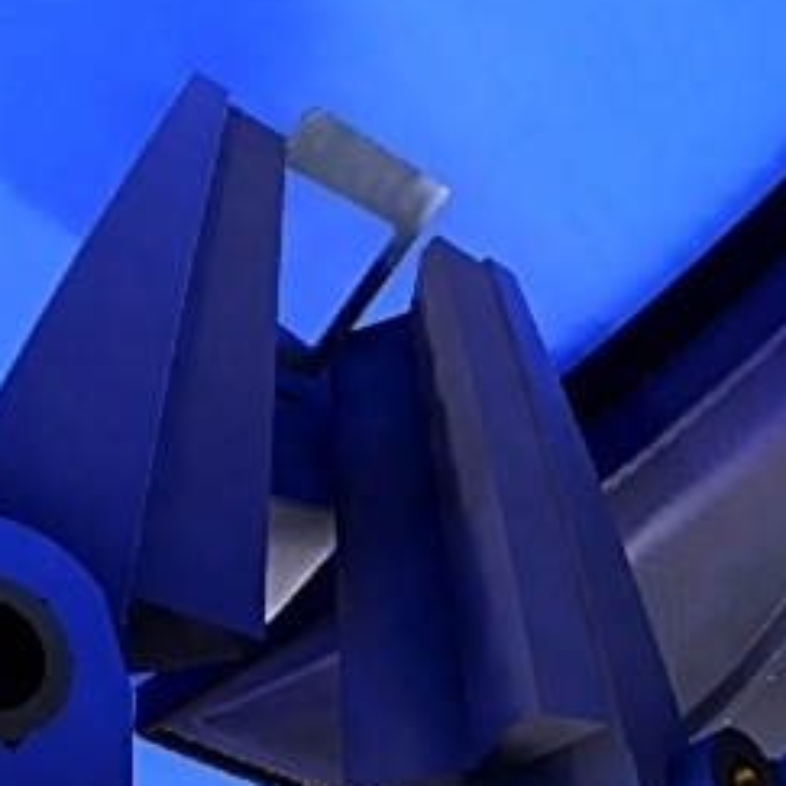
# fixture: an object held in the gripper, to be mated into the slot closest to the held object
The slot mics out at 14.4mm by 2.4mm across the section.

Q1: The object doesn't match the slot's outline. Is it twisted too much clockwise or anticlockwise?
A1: anticlockwise

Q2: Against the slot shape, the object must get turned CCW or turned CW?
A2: CW

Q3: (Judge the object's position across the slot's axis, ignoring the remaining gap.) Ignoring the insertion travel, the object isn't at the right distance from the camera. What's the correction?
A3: Bring it closer to the camera.

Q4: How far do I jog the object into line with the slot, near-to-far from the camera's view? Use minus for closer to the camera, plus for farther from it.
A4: -2.6 mm

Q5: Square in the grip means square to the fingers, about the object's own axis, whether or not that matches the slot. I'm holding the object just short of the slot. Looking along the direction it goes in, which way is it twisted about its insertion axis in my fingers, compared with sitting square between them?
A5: Counterclockwise

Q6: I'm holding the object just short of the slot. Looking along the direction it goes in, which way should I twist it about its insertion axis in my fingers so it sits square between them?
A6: Clockwise

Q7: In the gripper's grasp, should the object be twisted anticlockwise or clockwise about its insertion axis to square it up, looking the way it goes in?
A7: Clockwise

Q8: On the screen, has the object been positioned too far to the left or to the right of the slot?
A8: It has been positioned too far to the right.

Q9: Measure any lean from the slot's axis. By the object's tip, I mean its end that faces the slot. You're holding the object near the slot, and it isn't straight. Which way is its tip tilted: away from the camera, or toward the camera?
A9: toward

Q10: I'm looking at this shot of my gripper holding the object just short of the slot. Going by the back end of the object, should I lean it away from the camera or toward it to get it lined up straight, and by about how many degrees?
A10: Toward the camera, 3.0°

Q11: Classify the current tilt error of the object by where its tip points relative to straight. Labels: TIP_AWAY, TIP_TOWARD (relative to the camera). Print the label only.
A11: TIP_TOWARD
